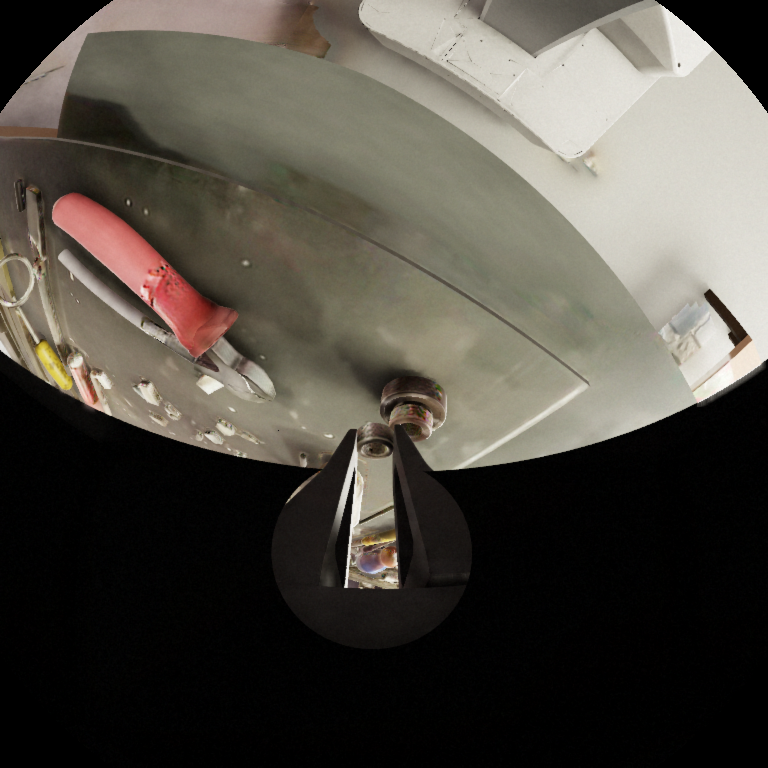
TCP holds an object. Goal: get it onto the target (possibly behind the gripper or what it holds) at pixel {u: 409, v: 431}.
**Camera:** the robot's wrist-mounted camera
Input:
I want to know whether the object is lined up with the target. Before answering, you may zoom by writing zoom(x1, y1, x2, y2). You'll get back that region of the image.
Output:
zoom(270, 350, 470, 550)
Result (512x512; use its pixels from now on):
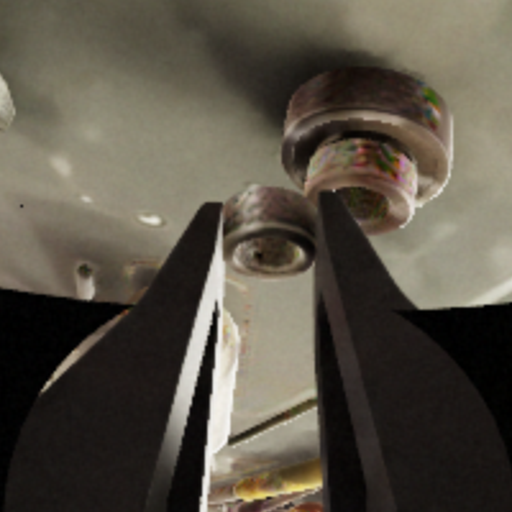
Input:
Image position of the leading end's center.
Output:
(269, 212)
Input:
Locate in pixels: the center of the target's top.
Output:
(358, 208)
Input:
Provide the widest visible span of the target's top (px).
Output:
112 px
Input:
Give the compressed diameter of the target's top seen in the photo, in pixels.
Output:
62 px
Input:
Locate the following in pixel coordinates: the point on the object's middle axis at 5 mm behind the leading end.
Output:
(269, 237)
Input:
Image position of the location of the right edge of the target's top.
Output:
(413, 217)
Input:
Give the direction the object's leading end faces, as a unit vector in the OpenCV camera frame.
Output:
[0.00, -0.72, 0.70]
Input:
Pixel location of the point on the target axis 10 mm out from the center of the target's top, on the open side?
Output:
(351, 258)
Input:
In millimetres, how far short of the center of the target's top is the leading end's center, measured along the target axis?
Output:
4.2 mm
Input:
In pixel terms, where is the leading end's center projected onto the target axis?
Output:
(355, 229)
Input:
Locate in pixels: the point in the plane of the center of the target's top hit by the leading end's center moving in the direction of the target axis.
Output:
(274, 191)
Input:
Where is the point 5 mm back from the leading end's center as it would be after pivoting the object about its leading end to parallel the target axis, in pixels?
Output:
(264, 237)
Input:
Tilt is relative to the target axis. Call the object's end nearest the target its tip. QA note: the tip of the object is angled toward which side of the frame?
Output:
Left
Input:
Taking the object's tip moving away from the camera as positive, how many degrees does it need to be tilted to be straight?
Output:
-3°
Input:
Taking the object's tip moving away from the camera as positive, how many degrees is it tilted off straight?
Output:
3°
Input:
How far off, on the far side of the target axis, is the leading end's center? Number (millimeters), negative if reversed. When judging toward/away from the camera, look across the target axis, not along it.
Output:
-0.7
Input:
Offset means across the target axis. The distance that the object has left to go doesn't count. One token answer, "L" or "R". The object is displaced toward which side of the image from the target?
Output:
L
